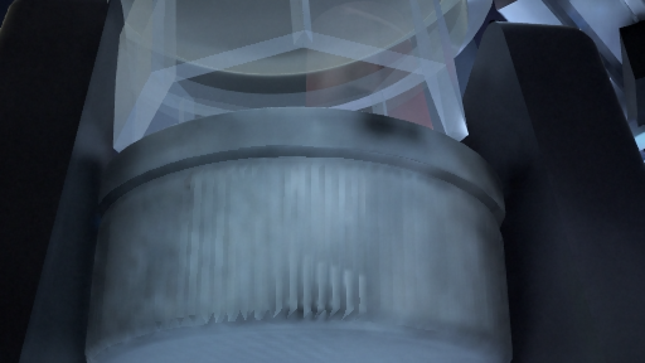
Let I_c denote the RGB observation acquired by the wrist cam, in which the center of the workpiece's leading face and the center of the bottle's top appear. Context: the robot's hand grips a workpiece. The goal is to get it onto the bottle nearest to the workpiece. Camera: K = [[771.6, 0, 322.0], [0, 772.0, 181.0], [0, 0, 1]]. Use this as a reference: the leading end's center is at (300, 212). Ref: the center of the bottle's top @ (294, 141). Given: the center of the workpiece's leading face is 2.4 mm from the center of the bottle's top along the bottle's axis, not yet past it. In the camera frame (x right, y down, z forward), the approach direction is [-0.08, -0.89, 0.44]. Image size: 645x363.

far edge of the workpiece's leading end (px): (305, 281)
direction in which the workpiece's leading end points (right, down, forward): [-0.01, -0.89, 0.46]
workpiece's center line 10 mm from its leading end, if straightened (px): (311, 350)
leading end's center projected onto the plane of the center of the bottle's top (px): (298, 182)
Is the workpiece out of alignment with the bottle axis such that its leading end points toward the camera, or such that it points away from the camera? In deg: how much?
away, 1°
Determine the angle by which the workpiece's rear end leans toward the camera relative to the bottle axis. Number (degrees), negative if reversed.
1
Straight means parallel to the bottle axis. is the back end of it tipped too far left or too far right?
left
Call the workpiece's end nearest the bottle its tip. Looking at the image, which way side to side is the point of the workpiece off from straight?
Right
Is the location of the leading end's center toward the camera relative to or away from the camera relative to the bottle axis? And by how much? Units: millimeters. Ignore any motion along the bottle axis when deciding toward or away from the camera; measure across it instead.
away, 6.2 mm
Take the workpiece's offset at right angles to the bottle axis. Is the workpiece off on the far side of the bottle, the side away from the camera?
Yes
